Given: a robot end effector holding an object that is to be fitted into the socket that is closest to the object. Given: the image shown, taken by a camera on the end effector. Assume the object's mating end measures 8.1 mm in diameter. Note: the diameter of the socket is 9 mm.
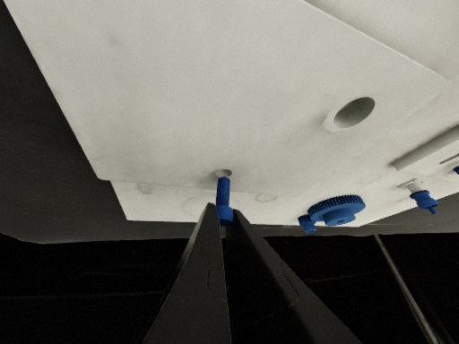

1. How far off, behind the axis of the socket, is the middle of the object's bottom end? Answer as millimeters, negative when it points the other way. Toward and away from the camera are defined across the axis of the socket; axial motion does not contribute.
2
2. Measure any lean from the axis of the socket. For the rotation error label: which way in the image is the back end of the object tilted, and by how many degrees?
Left, 7°
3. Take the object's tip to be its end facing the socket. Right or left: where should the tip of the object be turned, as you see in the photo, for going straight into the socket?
left
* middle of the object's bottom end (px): (224, 180)
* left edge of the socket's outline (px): (218, 174)
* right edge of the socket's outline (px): (231, 173)
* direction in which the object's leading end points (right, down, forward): [0.04, -0.81, 0.59]
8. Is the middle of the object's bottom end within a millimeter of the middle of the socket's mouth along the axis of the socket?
no
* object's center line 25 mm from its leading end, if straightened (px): (226, 217)
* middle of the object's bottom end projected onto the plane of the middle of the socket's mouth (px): (223, 175)
